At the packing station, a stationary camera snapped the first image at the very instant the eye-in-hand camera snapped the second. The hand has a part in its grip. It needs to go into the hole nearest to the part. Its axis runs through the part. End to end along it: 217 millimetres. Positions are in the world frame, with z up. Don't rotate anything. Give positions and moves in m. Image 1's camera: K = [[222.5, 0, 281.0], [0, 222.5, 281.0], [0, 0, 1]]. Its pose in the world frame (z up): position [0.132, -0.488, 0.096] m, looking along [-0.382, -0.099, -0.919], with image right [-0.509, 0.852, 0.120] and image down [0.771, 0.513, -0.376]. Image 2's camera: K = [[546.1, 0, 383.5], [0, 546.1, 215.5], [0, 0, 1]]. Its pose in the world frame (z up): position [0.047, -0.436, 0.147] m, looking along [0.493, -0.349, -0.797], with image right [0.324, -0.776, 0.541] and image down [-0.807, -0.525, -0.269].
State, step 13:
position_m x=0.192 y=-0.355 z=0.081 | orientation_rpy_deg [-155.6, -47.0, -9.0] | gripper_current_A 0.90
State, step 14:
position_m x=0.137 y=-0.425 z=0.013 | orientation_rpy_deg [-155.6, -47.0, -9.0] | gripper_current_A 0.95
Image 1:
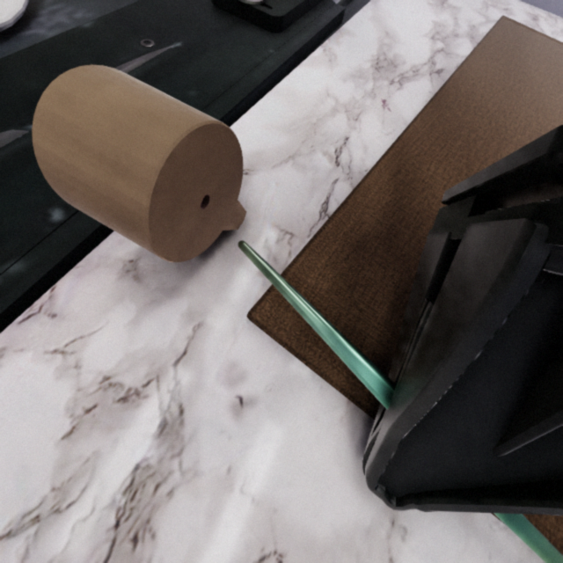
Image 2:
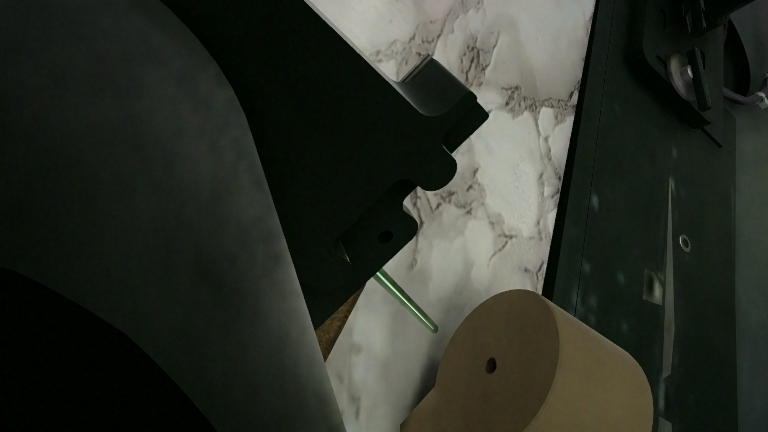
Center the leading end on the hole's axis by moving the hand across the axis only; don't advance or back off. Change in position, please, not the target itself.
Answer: x=-0.004 y=0.000 z=0.006
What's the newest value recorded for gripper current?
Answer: 0.95 A
